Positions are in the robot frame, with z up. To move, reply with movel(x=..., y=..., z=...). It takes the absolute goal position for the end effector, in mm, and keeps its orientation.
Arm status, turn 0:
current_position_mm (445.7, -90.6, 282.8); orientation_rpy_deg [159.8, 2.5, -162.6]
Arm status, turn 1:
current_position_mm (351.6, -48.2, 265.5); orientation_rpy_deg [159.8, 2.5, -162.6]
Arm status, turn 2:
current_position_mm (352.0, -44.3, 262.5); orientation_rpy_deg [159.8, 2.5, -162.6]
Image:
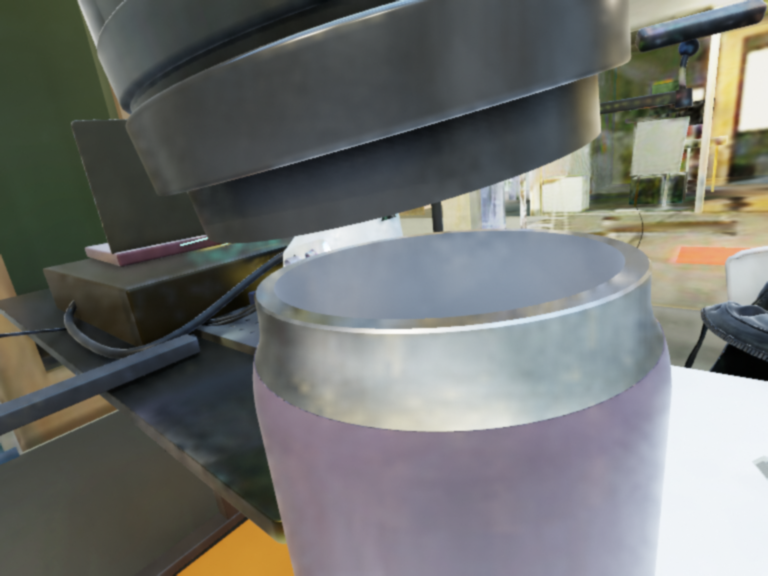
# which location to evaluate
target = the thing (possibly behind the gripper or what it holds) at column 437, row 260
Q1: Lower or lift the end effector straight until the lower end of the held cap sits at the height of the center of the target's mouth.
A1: movel(x=352.0, y=-44.3, z=243.5)

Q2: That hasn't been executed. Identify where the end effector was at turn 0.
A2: (445.7, -90.6, 282.8)

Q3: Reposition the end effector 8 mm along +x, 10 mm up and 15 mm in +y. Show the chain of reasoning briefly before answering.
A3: Now at (352.0, -44.3, 262.5)
Move by (8.0, 15.0, 10.0)
x: 352.0 + 8.0 = 360.0
y: -44.3 + 15.0 = -29.3
z: 262.5 + 10.0 = 272.5
Final answer: movel(x=360.0, y=-29.3, z=272.5)
